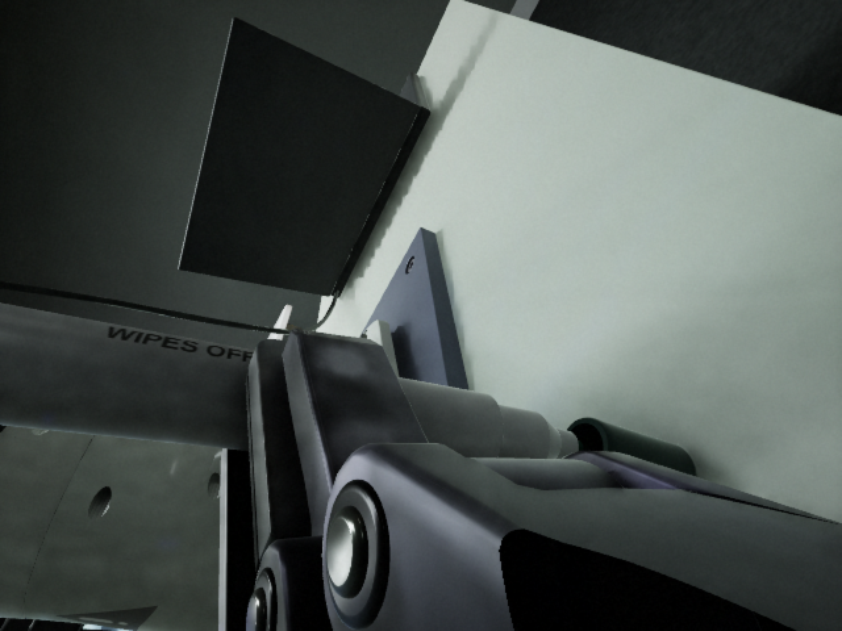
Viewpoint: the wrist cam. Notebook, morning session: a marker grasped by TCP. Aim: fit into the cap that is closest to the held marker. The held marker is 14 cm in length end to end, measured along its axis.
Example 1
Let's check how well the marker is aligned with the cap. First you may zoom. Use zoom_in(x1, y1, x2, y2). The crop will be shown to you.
zoom_in(490, 320, 700, 530)
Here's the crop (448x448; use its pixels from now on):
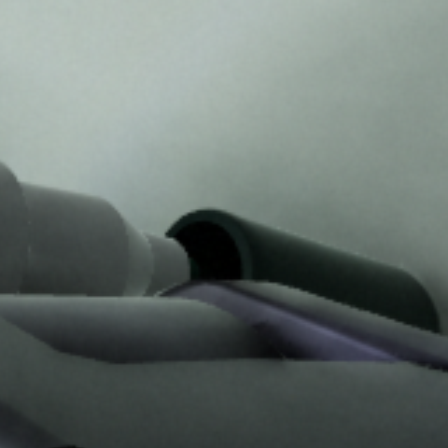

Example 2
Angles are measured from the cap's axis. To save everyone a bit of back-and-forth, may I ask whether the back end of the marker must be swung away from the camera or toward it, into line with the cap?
Away

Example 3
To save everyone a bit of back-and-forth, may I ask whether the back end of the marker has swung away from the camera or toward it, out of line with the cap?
Toward

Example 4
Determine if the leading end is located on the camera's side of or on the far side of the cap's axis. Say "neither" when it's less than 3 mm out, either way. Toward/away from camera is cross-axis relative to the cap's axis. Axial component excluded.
Camera's side

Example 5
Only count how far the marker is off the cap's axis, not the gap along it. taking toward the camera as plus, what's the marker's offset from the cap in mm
+6 mm

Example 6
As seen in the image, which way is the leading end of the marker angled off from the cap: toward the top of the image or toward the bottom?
top

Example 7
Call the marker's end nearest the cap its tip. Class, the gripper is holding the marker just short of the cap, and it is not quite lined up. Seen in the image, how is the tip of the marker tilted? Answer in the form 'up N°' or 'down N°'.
up 5°

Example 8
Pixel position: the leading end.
(193,273)

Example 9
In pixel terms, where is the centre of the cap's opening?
(198,276)

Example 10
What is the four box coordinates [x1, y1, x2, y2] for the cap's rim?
[159, 221, 242, 335]

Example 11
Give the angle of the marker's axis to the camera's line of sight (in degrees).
44°

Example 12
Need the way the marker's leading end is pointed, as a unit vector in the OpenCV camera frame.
[0.89, 0.23, 0.40]

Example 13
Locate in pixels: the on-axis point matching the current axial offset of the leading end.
(158,265)

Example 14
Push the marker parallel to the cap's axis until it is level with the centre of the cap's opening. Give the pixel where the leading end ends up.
(236,285)
